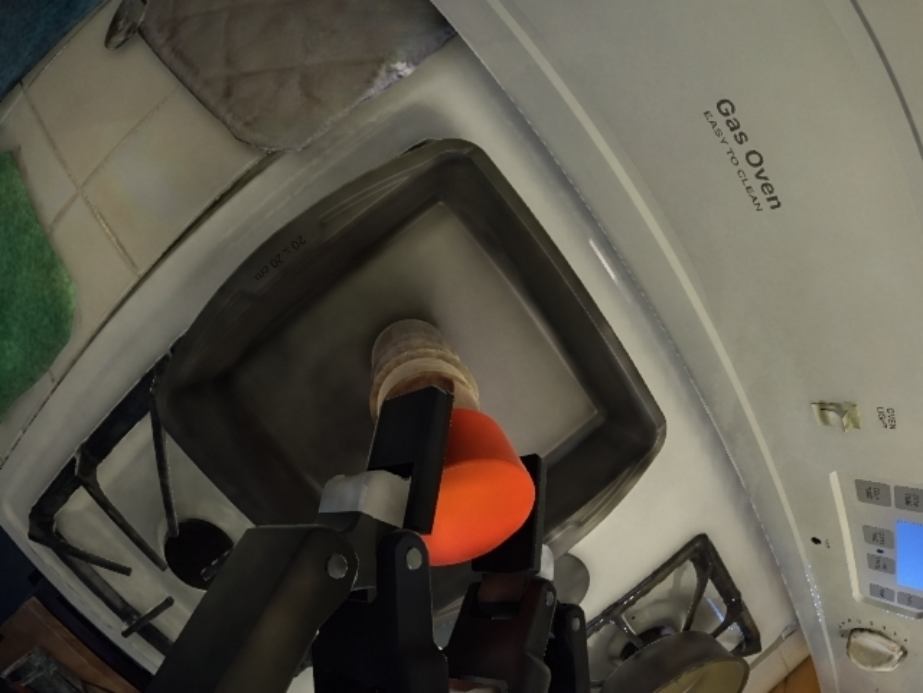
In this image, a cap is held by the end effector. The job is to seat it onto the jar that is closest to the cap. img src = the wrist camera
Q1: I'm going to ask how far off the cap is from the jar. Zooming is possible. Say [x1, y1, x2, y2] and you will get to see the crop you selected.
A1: [310, 290, 610, 590]
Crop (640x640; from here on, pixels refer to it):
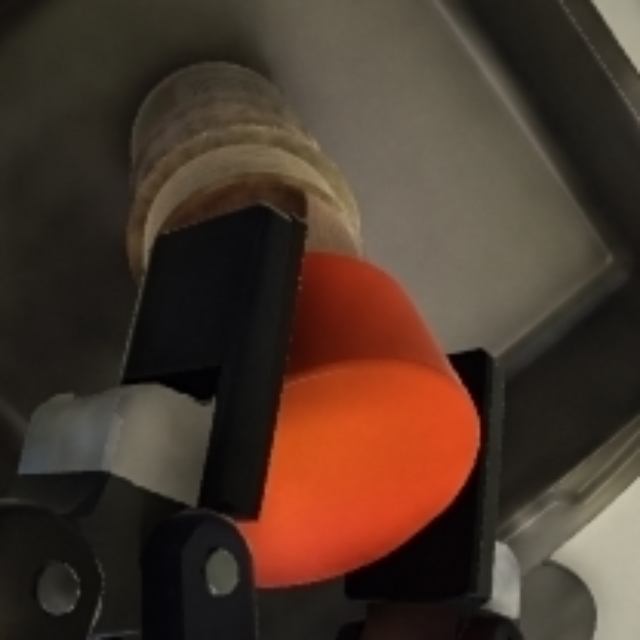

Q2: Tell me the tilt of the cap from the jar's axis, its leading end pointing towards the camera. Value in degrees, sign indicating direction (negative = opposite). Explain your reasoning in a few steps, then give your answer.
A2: Leading end at (277, 372)
20 mm back along its center line: (319, 475)
If it were straight, that would be at (295, 440)
The difference has a component of 44.4 px further from the camera
At about 6.63 px/mm, that's 44.4 / 6.63 = 6.7 mm
Its tail end leans asin(6.7 / 20) = 20° that way, so its leading end points nearer to the camera
Answer: 20

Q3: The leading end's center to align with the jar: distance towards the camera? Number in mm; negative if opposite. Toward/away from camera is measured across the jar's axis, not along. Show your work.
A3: Leading end at (277, 372), jar at (257, 281)
Gap along the axis ≈ 31.1 mm
Pushed straight on, it lands at (256, 294)
Its miss has a component of 12.3 px further from the camera
Scale that way ≈ 5.44 px/mm
Offset = 12.3 / 5.44 = 2.3 mm
Answer: 2.3

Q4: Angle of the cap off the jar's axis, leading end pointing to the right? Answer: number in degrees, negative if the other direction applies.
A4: -5
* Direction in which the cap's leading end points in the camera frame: [-0.31, -0.48, 0.82]
